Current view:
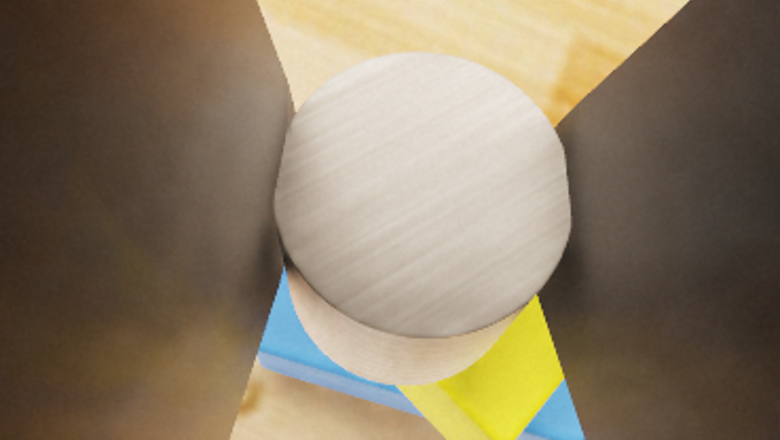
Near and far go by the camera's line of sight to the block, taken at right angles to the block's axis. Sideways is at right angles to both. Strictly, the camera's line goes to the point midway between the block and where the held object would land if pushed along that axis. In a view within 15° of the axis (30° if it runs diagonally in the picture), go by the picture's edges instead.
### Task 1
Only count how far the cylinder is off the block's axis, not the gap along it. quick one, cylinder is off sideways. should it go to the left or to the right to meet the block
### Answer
to the right
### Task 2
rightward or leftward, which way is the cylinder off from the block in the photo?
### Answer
leftward
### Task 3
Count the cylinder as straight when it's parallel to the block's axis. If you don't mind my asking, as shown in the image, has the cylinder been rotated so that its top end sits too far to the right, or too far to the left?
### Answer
Its top end sits 2.1° too far to the left.
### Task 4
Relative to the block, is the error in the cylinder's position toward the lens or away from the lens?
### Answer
Toward the lens
